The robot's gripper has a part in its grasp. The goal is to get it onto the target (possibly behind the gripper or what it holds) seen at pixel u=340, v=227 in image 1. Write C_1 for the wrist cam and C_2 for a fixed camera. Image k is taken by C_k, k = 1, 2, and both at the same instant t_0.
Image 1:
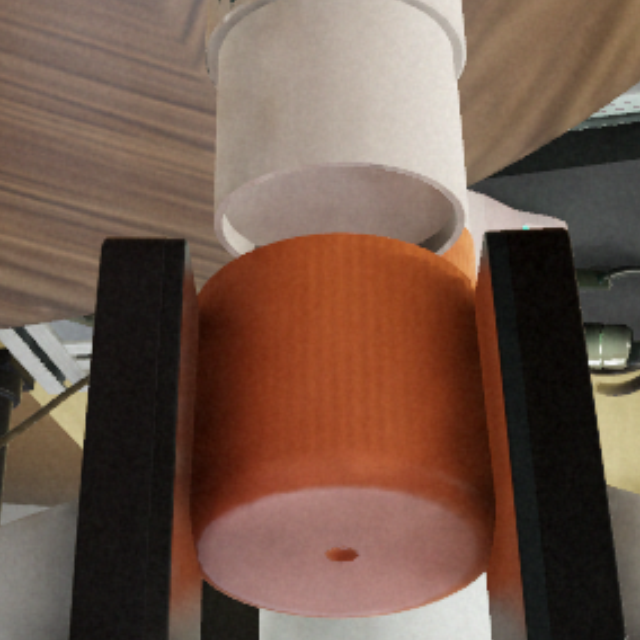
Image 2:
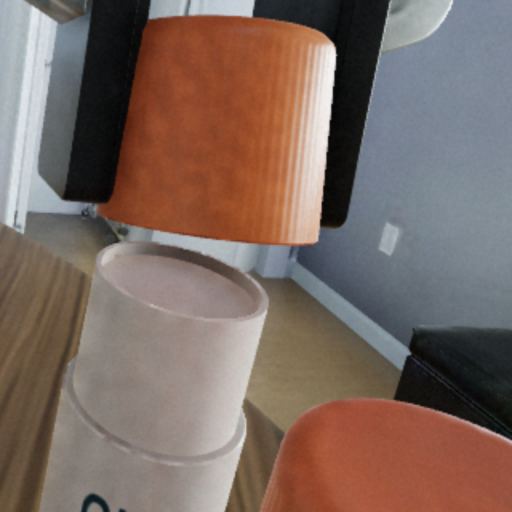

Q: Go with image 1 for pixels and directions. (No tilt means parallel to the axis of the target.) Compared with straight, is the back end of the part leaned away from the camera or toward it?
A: Toward the camera

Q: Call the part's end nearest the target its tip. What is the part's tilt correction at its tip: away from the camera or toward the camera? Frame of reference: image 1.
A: The tip needs 14° toward the camera.

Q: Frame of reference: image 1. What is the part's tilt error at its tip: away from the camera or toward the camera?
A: The tip is off by 14° away from the camera.

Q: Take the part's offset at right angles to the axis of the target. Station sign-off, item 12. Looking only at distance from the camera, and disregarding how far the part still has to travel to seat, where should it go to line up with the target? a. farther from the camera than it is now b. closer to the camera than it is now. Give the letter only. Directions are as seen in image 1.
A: b
